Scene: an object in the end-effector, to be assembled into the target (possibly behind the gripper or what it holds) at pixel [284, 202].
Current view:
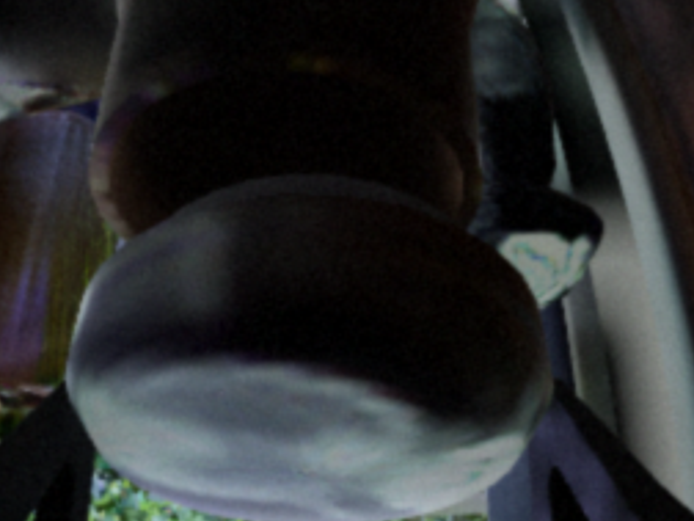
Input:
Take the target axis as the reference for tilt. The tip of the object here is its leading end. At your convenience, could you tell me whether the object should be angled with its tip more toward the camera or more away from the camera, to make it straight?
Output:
Toward

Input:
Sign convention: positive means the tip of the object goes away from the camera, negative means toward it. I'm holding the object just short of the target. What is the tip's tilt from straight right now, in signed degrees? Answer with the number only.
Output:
9

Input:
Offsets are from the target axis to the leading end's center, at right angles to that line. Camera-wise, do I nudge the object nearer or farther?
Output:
nearer

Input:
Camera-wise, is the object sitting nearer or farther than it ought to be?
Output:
farther

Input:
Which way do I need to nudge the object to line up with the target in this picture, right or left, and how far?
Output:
Left, 5.9 mm

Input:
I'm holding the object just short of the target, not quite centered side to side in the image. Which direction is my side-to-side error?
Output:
Rightward.
